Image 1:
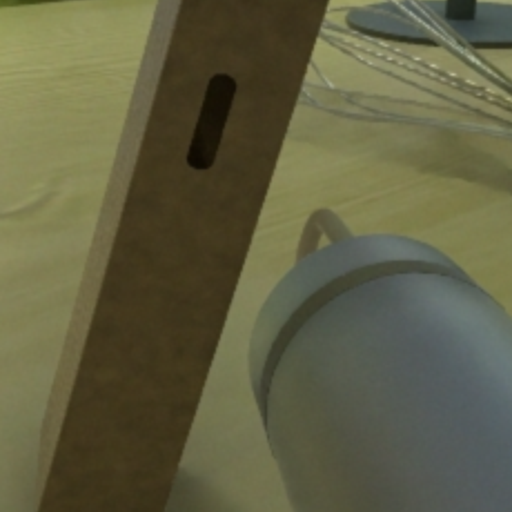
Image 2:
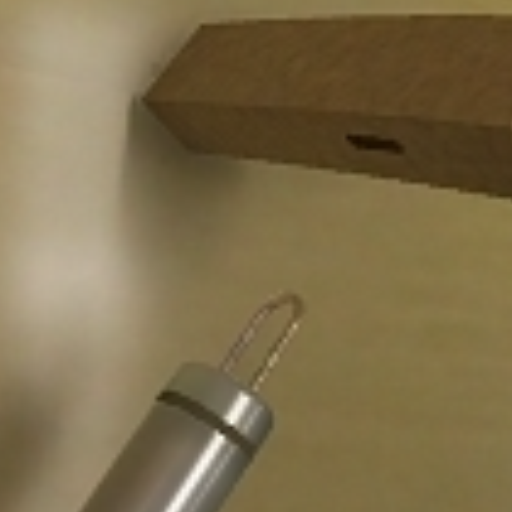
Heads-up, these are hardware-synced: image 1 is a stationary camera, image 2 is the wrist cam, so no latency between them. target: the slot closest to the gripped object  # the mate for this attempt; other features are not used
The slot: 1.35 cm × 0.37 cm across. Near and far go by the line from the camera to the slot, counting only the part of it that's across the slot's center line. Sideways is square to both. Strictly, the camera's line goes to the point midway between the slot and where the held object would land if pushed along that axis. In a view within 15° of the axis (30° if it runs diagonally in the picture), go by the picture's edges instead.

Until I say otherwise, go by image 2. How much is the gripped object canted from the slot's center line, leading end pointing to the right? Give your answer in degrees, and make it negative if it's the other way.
-1
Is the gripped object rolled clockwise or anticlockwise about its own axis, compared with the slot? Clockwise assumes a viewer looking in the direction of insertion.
anticlockwise
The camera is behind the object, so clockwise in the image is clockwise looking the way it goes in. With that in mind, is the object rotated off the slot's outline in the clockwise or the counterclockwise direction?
It's rotated off in the counterclockwise direction.
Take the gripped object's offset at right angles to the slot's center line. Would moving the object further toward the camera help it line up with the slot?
Yes
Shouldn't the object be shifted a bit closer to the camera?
Yes
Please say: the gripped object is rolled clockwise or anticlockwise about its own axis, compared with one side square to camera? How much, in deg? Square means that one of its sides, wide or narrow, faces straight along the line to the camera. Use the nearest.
Unclear from this view: probably between 42° clockwise and 9° clockwise. I'd look again from closer, or from another side.
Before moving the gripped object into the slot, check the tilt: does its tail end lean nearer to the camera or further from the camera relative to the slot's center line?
nearer
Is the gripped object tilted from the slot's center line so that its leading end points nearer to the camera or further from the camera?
further
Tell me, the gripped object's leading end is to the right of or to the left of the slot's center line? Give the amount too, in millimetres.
right, 3.3 mm
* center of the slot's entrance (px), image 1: (211, 122)
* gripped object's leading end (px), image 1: (304, 247)
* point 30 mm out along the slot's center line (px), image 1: (250, 210)
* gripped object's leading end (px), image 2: (294, 293)
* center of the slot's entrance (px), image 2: (374, 143)
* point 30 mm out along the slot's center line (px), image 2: (283, 274)
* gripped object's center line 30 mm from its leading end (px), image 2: (200, 434)
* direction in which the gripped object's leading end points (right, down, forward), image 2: [0.56, -0.81, 0.16]
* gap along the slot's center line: 29.7 mm
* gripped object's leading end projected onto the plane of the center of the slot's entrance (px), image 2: (380, 167)
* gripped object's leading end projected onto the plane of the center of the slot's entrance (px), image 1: (253, 153)
